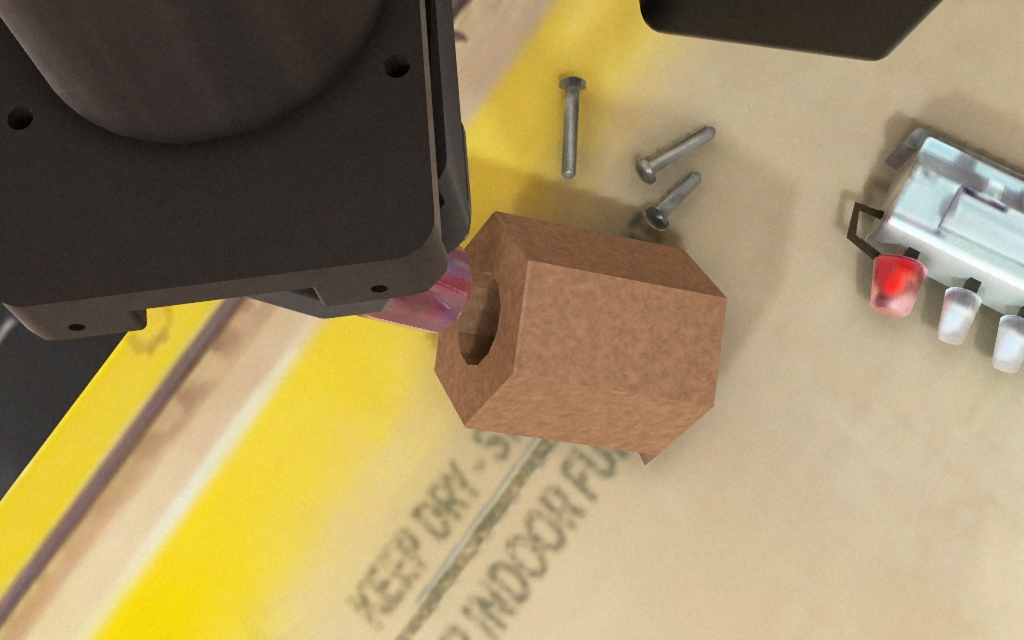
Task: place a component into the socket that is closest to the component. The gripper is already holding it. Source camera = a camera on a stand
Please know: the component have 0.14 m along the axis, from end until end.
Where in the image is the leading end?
(455, 290)

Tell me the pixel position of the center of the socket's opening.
(478, 318)

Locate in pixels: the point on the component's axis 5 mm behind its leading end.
(437, 285)

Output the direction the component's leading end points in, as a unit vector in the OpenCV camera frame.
[0.76, 0.19, 0.62]

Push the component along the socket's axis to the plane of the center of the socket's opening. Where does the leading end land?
(493, 297)

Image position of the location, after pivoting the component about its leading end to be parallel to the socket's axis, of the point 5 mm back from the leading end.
(434, 286)

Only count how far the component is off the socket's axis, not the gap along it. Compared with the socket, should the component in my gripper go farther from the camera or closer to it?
It should go farther from the camera.

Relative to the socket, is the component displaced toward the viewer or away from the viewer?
Toward the viewer

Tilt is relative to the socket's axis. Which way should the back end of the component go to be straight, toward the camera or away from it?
Away from the camera, by 13°.

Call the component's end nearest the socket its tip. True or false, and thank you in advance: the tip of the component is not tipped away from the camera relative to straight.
False
